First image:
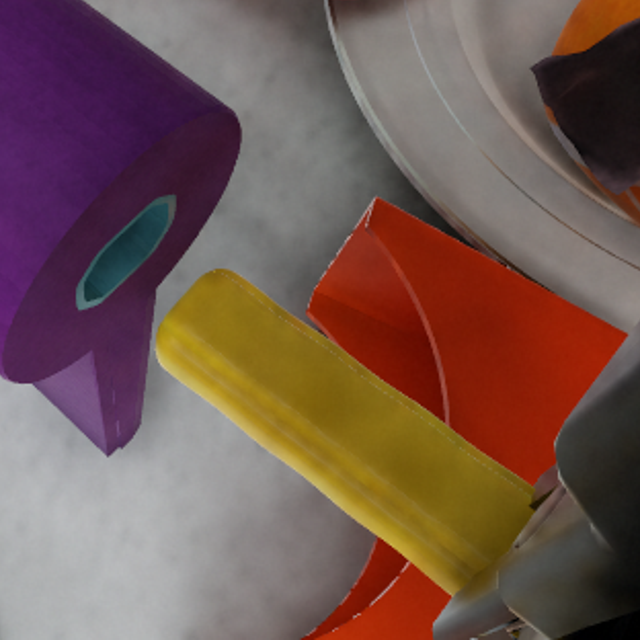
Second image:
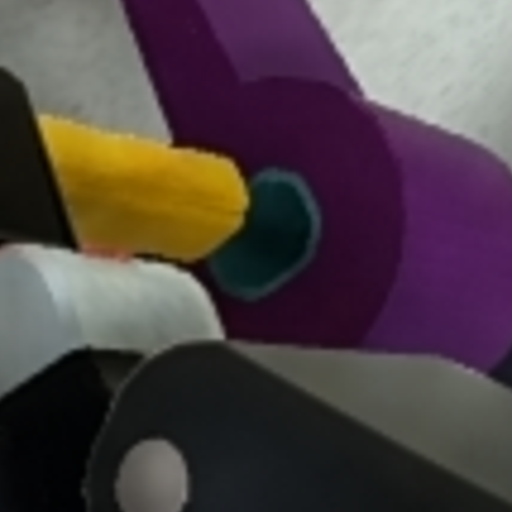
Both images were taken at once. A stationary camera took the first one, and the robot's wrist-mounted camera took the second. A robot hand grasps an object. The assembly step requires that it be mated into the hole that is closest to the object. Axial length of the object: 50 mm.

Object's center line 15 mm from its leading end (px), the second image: (123, 193)
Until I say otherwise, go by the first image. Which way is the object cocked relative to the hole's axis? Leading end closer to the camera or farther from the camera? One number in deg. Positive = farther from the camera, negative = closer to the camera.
-1
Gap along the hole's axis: 8.0 mm
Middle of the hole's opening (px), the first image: (126, 252)
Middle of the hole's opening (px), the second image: (260, 235)
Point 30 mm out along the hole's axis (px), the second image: (93, 194)
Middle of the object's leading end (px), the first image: (180, 305)
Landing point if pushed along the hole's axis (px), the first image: (127, 260)
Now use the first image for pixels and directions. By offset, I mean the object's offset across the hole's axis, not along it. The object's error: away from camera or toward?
Away from the camera.
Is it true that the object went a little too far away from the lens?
Yes
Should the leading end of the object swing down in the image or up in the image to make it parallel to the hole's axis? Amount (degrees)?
3 deg up
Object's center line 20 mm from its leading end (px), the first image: (335, 422)
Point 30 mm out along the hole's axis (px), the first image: (347, 439)
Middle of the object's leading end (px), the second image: (213, 210)
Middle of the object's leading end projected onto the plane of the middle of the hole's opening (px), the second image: (252, 219)
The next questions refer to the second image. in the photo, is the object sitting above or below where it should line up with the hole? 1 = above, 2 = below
1
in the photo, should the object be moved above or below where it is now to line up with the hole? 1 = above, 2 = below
2
